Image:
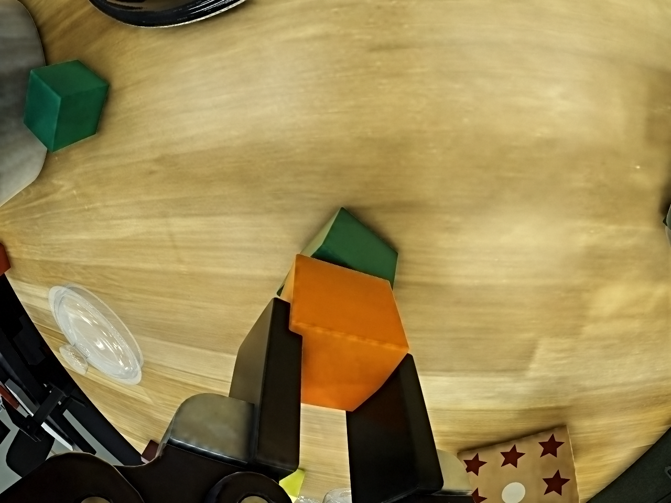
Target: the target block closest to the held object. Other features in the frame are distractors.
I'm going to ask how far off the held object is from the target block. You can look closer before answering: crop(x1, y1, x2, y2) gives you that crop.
crop(200, 180, 470, 450)
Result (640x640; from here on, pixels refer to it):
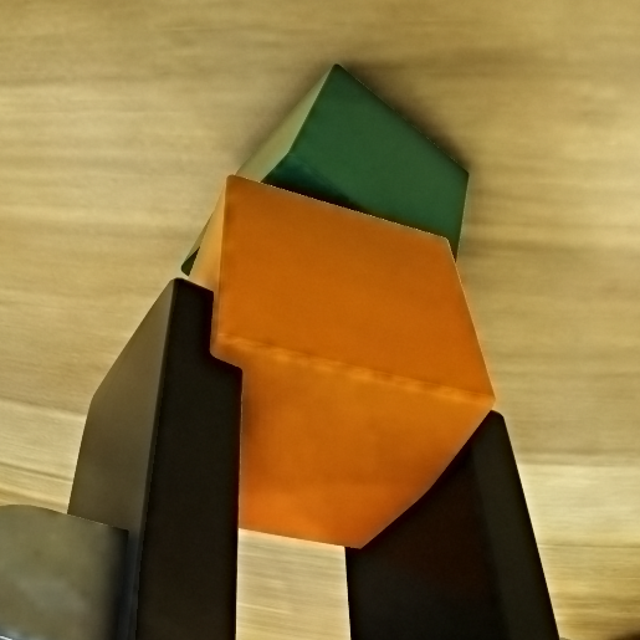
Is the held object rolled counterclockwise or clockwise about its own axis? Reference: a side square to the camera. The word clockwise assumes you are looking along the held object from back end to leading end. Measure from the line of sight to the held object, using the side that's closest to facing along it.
clockwise
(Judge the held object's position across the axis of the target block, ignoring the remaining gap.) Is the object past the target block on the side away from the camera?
No
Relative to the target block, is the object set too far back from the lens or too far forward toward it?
Too far forward toward the lens, 2.2 mm.
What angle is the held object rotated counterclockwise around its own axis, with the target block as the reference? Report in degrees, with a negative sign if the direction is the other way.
16.2
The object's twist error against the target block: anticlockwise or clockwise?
The twist error is anticlockwise.
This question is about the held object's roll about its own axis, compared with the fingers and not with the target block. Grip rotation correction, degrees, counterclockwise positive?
-11.2°
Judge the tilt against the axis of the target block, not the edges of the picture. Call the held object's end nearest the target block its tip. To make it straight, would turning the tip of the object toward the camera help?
Yes
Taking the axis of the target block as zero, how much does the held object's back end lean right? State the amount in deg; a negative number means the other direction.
15.4
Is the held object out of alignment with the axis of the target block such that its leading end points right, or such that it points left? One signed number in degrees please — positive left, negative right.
15.4
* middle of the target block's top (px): x=309, y=278
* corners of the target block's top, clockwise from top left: x=288, y=151, x=456, y=284, x=327, y=381, x=176, y=271
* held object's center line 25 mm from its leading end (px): x=311, y=460
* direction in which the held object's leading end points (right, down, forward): [-0.06, -0.52, 0.85]
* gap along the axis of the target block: 5.3 mm
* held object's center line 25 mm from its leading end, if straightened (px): x=236, y=457
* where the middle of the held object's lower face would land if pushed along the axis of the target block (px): x=311, y=265
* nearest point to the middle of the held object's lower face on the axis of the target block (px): x=299, y=306
